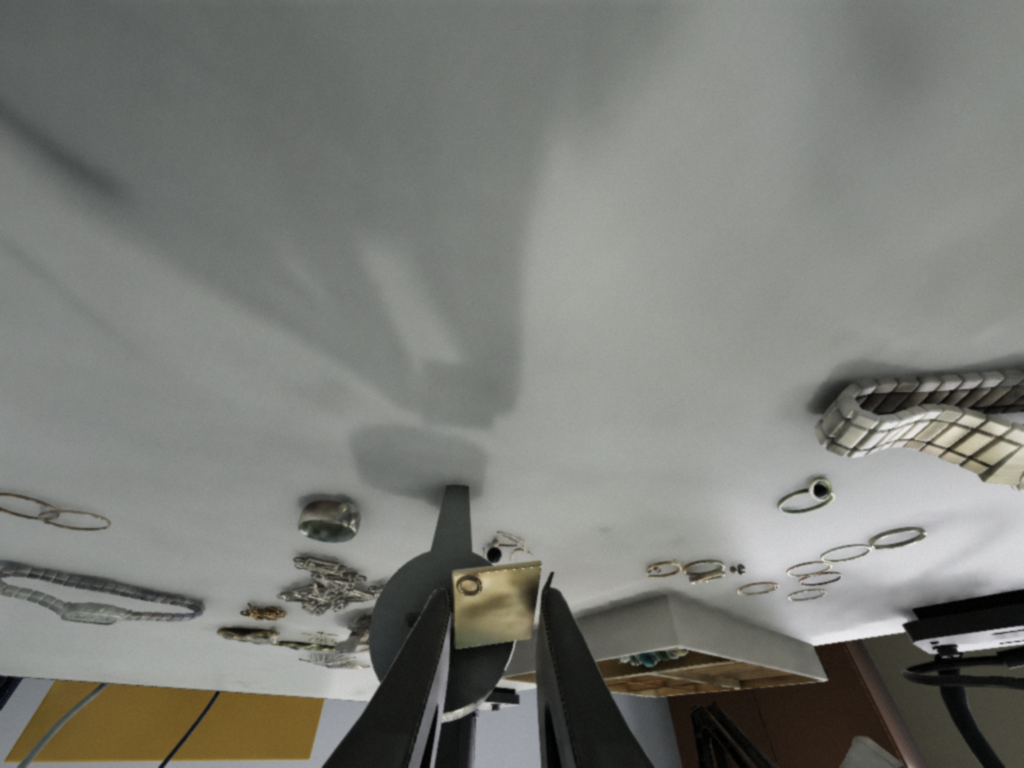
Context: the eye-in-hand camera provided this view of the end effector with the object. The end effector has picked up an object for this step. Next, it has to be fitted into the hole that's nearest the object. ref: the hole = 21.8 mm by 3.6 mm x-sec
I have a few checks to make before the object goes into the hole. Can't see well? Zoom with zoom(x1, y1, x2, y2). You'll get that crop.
zoom(310, 468, 610, 768)
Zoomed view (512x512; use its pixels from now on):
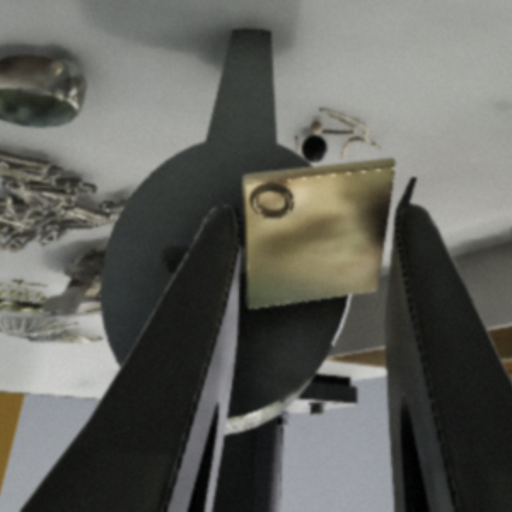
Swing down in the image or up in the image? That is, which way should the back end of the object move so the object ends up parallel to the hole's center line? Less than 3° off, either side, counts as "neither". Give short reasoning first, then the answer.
Leading end at (313, 297)
20 mm back along its center line: (311, 216)
If it were straight, that would be at (327, 261)
The difference has a component of 46.0 px up in the image
At about 8.83 px/mm, that's 46.0 / 8.83 = 5.2 mm
Its back end leans asin(5.2 / 20) = 15° that way, so its leading end points down in the image
Final answer: down
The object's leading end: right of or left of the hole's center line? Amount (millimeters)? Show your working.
Leading end at (313, 297), hole at (230, 260)
Gap along the axis ≈ 7.3 mm
Pushed straight in, it lands at (309, 307)
Its miss has a component of 81.4 px right
Scale that way ≈ 6.48 px/mm
Offset = 81.4 / 6.48 = 12.6 mm
Final answer: right, 12.6 mm
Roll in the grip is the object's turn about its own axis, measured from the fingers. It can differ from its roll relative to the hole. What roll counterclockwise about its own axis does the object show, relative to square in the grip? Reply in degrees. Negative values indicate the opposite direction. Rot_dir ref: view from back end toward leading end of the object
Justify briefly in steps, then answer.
Across its leading end, its midline runs from (248, 307) to (376, 287)
Square in the fingers, that would run from (249, 295) to (377, 298)
So it's rolled about 10° counterclockwise
Final answer: 10
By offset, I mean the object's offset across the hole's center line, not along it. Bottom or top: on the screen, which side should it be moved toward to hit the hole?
top
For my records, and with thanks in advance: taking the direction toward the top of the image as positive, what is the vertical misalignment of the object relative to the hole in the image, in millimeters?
-6.0 mm
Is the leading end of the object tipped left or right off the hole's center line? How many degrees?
right, 6°
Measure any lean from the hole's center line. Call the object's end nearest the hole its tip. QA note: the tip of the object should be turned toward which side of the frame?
Left
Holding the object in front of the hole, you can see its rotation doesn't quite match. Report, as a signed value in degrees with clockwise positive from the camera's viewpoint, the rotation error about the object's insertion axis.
-7 degrees
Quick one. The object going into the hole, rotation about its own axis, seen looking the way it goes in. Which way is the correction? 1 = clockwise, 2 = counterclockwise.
1
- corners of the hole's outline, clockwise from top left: (162, 246), (300, 248), (299, 274), (157, 272)
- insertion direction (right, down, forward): [-0.12, 0.69, 0.72]
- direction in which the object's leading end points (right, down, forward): [-0.01, 0.86, 0.52]
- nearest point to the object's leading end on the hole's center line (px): (230, 247)
